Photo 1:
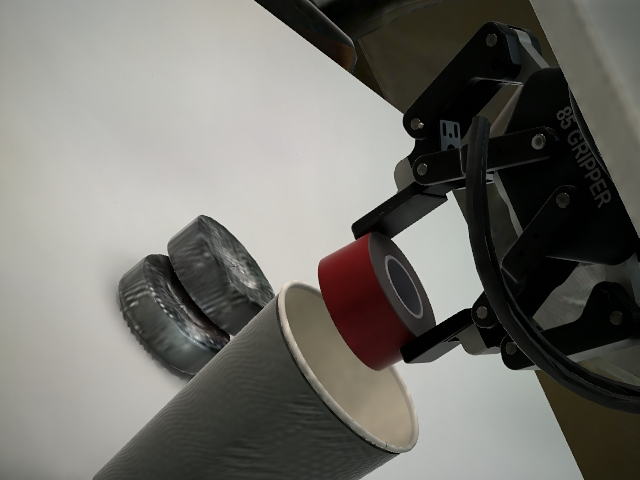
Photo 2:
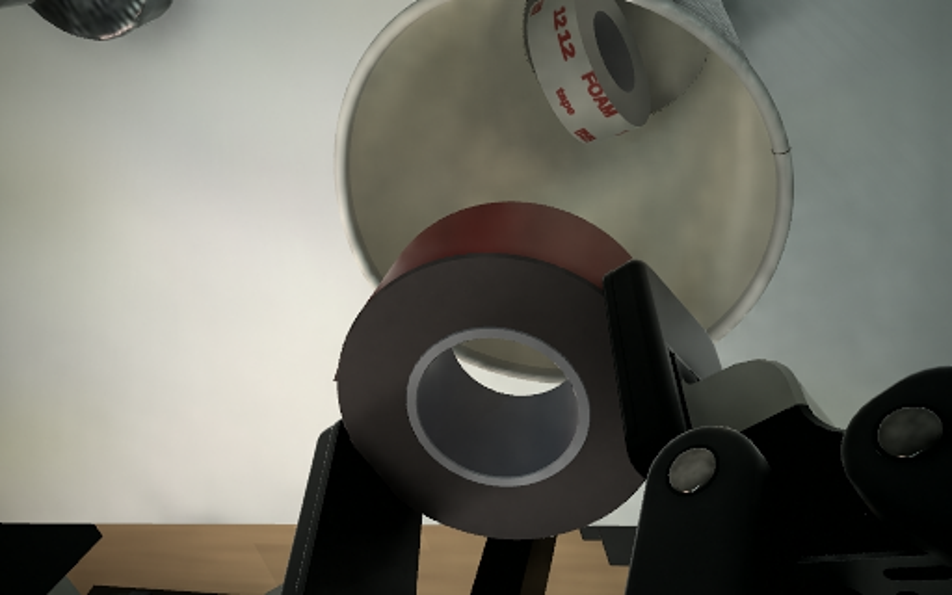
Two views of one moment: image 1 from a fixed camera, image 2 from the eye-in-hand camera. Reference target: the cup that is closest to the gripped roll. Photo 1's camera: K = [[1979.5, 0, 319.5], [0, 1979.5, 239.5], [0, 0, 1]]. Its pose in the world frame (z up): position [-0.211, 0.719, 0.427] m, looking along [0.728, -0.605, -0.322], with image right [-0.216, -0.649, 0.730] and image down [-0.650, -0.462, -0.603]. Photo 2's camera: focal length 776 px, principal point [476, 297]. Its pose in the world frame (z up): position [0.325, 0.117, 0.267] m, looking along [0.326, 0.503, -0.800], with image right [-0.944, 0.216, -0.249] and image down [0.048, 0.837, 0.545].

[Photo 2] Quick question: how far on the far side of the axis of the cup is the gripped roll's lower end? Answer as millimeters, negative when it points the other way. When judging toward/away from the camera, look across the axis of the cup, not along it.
17.5
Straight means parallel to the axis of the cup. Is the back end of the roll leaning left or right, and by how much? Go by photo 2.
Right, 1.9°
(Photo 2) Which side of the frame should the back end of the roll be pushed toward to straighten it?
Left
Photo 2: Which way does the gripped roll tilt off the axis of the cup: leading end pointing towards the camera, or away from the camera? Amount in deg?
Away, 10.2°
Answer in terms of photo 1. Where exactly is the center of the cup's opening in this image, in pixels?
[349, 365]
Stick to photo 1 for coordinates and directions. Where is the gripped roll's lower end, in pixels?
[352, 313]
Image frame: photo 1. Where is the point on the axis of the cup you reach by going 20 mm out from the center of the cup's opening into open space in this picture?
[385, 337]
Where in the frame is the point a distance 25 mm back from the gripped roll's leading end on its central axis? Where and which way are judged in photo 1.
[403, 287]
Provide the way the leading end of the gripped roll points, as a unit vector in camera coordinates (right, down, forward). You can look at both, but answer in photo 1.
[-0.83, 0.46, 0.31]
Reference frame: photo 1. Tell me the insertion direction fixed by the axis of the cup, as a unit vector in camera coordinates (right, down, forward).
[-0.73, 0.60, 0.32]
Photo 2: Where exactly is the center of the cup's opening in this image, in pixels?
[545, 209]
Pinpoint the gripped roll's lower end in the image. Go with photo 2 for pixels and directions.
[514, 336]
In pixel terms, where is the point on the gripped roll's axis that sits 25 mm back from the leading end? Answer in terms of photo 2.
[495, 408]
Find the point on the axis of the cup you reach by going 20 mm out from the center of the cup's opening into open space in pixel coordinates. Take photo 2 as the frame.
[524, 263]
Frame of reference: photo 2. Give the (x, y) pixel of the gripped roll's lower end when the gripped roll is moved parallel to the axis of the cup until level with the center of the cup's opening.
[532, 285]
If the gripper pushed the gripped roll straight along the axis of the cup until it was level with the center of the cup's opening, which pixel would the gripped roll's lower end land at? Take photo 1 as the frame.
[321, 338]
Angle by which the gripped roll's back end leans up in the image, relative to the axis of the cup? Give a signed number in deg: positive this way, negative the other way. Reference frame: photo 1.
-10.3
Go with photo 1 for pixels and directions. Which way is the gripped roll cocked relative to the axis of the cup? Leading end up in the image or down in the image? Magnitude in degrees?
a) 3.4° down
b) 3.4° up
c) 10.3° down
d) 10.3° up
d
